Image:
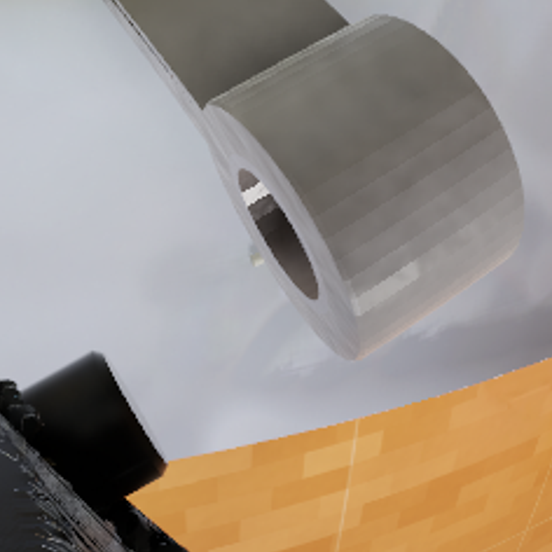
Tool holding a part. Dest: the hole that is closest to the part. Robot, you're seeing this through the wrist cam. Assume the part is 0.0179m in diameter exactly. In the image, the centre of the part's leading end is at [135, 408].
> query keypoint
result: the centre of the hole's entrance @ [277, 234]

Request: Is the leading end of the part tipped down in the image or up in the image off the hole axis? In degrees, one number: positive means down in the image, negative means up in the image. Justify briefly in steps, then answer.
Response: Leading end at [135, 408]
10 mm back along its center line: [65, 447]
If it were straight, that would be at [65, 445]
The difference has a component of 1.0 px down in the image
At about 7.95 px/mm, that's 1.0 / 7.95 = 0.1 mm
Its tail end leans asin(0.1 / 10) = 1° that way, so its leading end points up in the image
Final answer: -1
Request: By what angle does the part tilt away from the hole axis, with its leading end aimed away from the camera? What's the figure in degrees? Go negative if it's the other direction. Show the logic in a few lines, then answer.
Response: If it were straight, the part would be seen about 96° from end-on
It's seen about 93° from end-on
Its tail end leans 96 - 93 = 3° towards the camera, so its leading end points away from the camera
Final answer: 3
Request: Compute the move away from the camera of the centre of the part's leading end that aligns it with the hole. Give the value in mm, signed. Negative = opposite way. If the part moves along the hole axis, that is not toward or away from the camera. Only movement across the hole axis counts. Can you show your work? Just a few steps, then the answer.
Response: Leading end at [135, 408], hole at [277, 234]
Gap along the axis ≈ 26.8 mm
Pushed straight in, it lands at [322, 298]
Its miss has a component of 6.7 px towards the camera
Scale that way ≈ 1.65 px/mm
Offset = 6.7 / 1.65 = 4.1 mm
Final answer: 4.1
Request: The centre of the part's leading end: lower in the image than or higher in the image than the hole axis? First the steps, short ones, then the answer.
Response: Leading end at [135, 408], hole at [277, 234]
Gap along the axis ≈ 26.8 mm
Pushed straight in, it lands at [322, 298]
Its miss has a component of 78.2 px down in the image
Scale that way ≈ 7.83 px/mm
Offset = 78.2 / 7.83 = 10.0 mm
Final answer: lower
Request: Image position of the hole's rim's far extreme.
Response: [267, 245]
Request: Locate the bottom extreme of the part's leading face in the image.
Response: [172, 470]
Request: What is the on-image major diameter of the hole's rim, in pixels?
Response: 153 px
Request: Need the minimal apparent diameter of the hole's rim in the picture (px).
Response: 31 px
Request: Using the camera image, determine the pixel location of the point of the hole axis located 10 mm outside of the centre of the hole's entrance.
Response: [212, 273]
